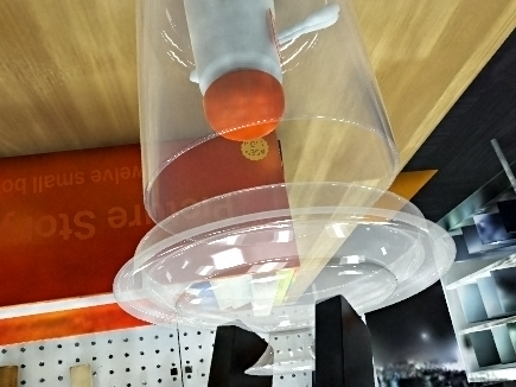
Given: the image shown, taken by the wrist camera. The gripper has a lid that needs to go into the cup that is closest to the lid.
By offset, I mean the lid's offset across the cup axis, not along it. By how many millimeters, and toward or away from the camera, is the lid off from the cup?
17.3 mm toward the camera.
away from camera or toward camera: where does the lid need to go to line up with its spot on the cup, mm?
away from camera, 17.3 mm
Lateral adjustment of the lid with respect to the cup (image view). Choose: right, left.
Right
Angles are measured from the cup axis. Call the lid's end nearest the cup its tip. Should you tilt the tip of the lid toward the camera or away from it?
toward
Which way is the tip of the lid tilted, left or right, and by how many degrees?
Right, 2.4 degrees
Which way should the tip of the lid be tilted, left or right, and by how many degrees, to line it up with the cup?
Left, 2.4 degrees
